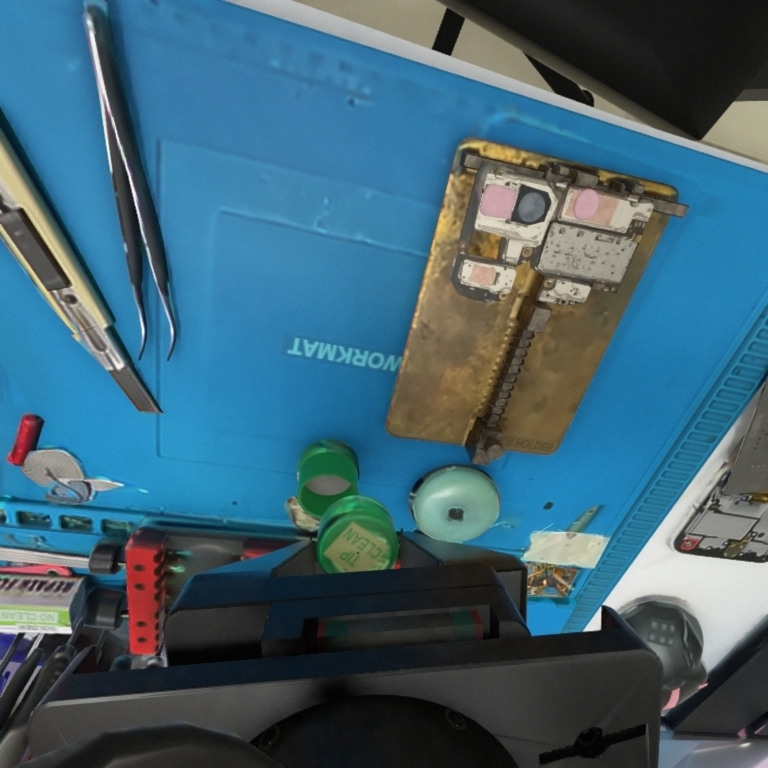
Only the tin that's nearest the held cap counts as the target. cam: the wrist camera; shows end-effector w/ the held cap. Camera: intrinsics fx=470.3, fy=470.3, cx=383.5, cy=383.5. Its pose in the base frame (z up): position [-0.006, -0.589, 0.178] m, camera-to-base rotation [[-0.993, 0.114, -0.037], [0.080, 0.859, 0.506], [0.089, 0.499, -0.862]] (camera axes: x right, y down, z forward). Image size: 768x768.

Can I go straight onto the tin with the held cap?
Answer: Not yet. Tilt the held cap's back end 22° further from the camera, pivoting on its leading end. Move the held cap 11.4 mm to the left and 0.6 mm further from the camera. Then guide it straight on.
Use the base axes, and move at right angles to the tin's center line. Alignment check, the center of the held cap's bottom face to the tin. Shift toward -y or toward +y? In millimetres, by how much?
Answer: 0.7 mm -y
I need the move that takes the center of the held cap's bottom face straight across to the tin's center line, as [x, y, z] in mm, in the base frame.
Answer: [11.4, -0.7, 0.0]
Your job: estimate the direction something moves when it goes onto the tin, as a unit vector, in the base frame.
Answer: [0.00, 0.00, -1.00]
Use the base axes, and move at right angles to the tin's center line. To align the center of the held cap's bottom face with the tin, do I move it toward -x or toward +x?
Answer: +x
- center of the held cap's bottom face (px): (356, 531)
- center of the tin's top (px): (328, 496)
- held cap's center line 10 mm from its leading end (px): (357, 543)
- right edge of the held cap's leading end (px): (394, 530)
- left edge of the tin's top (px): (296, 497)
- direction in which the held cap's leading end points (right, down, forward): [-0.08, -0.13, 0.99]
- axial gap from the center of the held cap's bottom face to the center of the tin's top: 20.9 mm
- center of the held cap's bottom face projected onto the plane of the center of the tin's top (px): (354, 494)
